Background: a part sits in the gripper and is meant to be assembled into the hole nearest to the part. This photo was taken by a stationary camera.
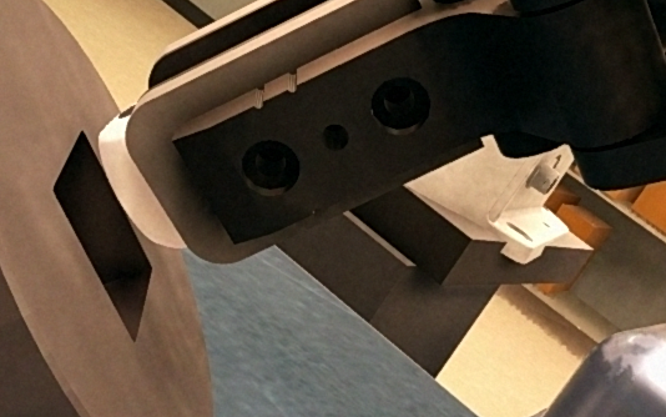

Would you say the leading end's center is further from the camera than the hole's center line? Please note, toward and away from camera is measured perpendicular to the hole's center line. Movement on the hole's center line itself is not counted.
yes

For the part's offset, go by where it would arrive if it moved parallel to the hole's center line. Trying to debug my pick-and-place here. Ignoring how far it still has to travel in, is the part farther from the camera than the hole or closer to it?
Farther

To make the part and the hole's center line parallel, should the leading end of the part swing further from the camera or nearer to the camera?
nearer

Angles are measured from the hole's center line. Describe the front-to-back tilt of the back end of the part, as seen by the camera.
Leaning toward the camera

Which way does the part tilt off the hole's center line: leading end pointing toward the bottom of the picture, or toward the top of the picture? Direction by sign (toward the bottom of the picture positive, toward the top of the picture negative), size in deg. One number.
+6

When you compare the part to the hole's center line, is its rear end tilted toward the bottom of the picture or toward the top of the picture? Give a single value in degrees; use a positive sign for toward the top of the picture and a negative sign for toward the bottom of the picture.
+6
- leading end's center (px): (133, 187)
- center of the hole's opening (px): (107, 233)
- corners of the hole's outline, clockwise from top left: (82, 128), (152, 268), (134, 345), (51, 189)
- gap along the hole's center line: 5 mm
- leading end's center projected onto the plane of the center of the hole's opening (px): (97, 200)
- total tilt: 7°
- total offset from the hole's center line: 5 mm
